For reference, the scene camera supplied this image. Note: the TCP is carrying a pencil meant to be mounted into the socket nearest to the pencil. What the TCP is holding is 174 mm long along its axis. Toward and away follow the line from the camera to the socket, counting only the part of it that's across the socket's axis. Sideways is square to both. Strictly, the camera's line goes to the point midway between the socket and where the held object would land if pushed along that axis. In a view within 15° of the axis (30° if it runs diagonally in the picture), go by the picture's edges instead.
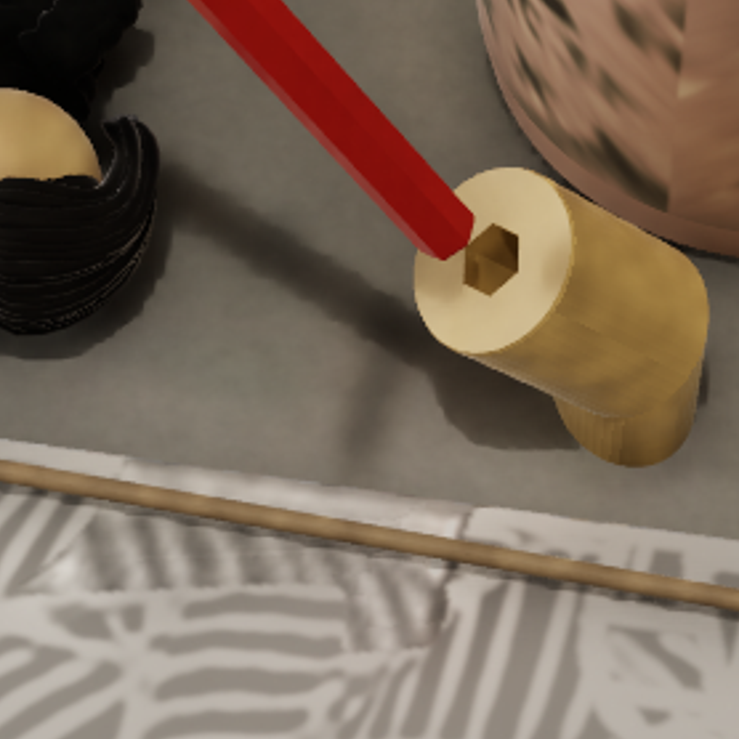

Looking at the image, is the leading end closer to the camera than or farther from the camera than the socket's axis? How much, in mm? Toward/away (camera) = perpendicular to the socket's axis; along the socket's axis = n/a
Closer, 1.8 mm

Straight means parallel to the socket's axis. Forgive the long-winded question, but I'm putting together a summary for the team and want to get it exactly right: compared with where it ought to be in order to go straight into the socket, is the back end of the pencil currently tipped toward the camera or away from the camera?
Away

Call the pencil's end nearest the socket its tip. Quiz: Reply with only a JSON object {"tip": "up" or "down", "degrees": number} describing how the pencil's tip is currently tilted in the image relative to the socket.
{"tip": "down", "degrees": 17}

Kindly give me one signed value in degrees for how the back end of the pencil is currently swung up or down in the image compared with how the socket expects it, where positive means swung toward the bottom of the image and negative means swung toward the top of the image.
-17°
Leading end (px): [451, 238]
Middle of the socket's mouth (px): [491, 259]
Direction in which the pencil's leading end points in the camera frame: [0.49, 0.53, 0.70]
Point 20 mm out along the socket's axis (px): [385, 207]
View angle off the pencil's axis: 54 deg
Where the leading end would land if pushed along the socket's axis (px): [502, 263]
